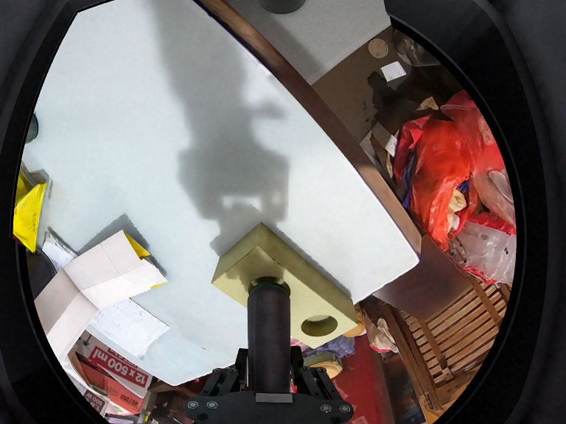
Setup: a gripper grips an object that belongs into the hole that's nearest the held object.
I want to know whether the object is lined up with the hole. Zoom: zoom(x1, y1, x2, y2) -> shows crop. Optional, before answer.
zoom(190, 240, 360, 410)
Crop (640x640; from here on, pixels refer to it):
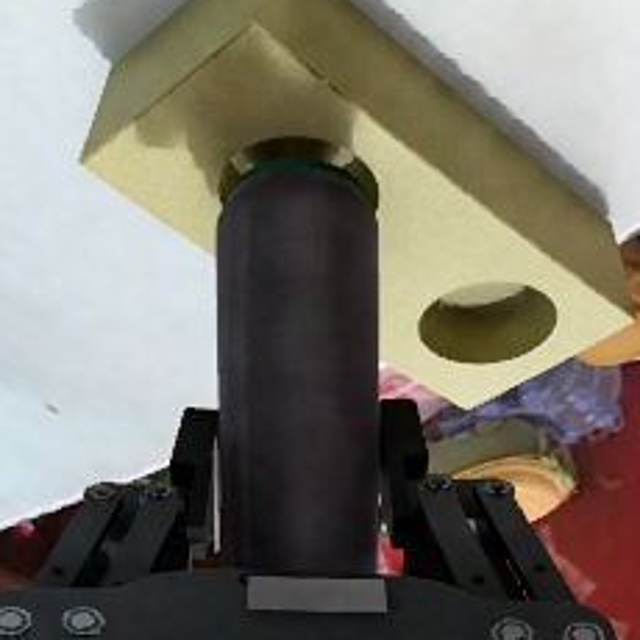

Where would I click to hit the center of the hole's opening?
(298, 195)

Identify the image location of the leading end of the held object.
(297, 206)

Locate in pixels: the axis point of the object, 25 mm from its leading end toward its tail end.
(297, 287)

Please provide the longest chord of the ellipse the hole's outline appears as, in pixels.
162

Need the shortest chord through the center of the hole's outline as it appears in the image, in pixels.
112

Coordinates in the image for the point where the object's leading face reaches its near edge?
(301, 157)

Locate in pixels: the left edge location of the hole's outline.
(217, 189)

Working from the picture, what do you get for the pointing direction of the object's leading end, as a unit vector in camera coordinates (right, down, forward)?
[-0.04, -0.51, 0.86]

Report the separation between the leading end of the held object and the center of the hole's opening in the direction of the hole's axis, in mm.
2.9

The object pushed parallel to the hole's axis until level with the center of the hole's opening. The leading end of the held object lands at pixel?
(297, 197)

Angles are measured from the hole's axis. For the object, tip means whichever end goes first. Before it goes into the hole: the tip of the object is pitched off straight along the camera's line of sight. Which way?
Toward the lens

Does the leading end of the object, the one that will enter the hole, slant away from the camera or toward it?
toward

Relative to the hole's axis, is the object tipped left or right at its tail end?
right
